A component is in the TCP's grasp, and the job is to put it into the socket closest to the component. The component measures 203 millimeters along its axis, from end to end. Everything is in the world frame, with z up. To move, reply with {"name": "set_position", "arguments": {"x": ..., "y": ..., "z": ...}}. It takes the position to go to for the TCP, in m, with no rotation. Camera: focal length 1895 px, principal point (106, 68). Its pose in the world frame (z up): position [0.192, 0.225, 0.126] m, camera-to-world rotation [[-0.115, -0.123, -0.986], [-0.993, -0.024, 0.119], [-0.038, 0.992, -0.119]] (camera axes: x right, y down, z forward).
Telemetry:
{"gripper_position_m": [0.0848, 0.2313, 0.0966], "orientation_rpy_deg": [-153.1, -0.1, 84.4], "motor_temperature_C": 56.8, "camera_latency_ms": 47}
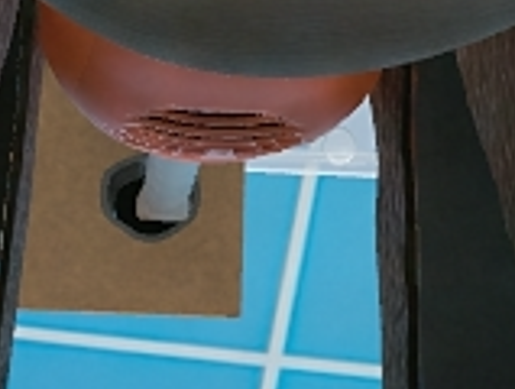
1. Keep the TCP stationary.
{"name": "set_position", "arguments": {"x": 0.0848, "y": 0.2313, "z": 0.0966}}
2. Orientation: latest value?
[-153.1, -0.1, 84.4]
